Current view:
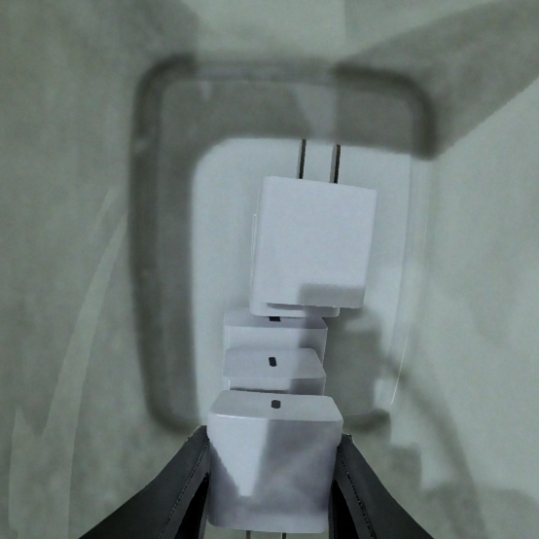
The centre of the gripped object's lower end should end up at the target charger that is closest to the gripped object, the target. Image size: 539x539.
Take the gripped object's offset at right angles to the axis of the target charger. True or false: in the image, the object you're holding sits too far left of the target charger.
True
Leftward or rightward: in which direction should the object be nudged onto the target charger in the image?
Rightward
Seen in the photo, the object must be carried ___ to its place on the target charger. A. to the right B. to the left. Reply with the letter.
A
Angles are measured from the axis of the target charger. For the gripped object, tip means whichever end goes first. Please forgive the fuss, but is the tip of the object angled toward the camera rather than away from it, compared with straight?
No
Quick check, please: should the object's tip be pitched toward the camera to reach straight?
Yes
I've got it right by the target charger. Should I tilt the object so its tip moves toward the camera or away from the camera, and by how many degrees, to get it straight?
Tip toward the camera, 18°
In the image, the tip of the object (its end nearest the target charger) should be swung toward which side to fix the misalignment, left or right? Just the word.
left
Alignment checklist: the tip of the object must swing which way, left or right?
left
